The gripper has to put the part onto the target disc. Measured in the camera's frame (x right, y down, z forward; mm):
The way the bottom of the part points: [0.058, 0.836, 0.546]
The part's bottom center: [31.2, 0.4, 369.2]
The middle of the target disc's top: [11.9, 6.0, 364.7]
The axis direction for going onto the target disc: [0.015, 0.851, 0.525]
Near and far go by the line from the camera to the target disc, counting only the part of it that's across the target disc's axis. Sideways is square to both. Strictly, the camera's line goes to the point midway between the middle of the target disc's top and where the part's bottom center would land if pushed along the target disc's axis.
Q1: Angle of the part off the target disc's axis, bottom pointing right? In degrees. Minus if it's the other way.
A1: 2
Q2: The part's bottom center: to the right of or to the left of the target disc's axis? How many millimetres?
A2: right, 18.9 mm
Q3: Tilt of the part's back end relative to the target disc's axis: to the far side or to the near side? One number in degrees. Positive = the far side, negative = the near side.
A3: -2
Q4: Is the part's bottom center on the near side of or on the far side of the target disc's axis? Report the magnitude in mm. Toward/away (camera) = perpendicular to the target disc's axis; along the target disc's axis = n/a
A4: far side, 7.9 mm
